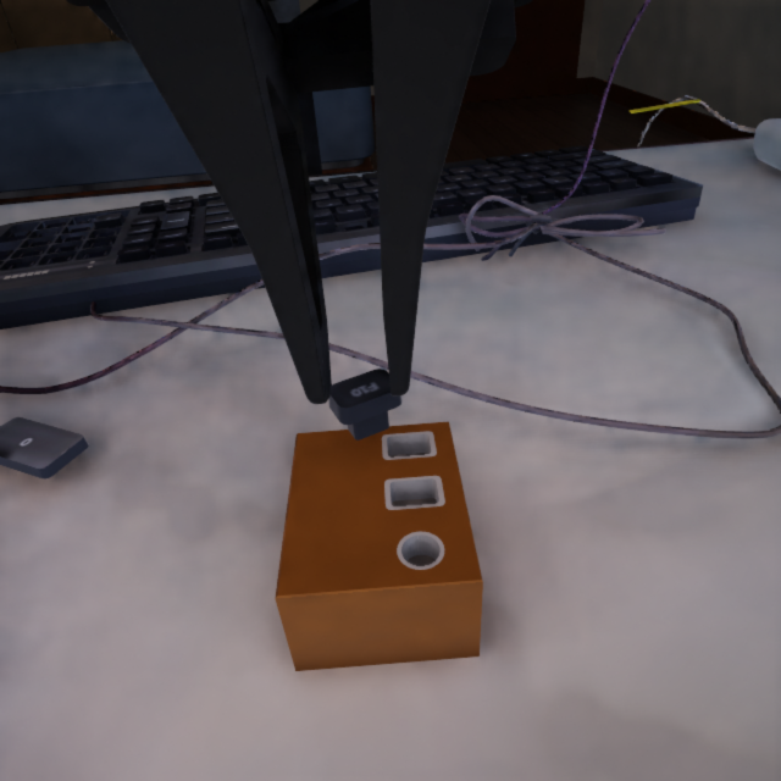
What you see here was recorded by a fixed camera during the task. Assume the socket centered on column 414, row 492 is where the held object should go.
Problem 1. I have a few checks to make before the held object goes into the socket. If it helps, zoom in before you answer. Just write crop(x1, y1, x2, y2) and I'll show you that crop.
crop(280, 340, 500, 560)
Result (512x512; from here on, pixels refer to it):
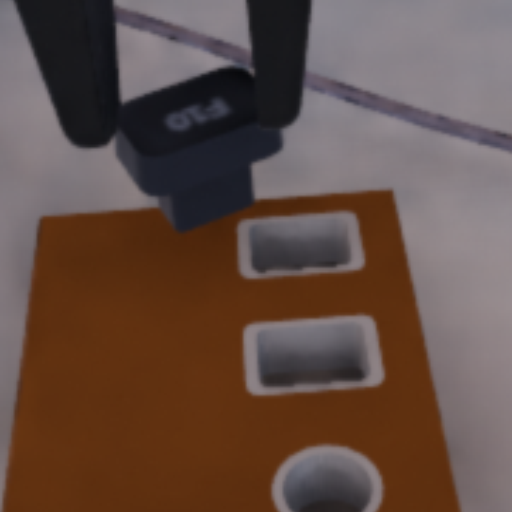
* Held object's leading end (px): (206, 203)
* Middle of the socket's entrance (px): (312, 353)
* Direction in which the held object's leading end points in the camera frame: [0.08, 0.80, 0.60]
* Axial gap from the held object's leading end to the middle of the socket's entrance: 20 mm
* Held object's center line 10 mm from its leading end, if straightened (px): (198, 121)
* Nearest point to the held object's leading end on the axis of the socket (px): (304, 205)
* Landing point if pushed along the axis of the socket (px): (222, 351)
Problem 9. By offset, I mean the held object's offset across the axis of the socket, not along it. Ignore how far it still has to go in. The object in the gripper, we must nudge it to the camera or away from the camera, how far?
To the camera, 1 mm.
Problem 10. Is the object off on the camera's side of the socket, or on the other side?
the other side
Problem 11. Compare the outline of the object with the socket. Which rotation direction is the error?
Counterclockwise
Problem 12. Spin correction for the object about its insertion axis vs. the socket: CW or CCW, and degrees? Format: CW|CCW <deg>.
CW 24
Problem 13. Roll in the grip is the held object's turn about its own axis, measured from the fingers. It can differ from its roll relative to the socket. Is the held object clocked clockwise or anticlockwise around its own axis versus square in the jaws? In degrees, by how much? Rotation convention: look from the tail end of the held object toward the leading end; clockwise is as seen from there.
Anticlockwise, 24 degrees
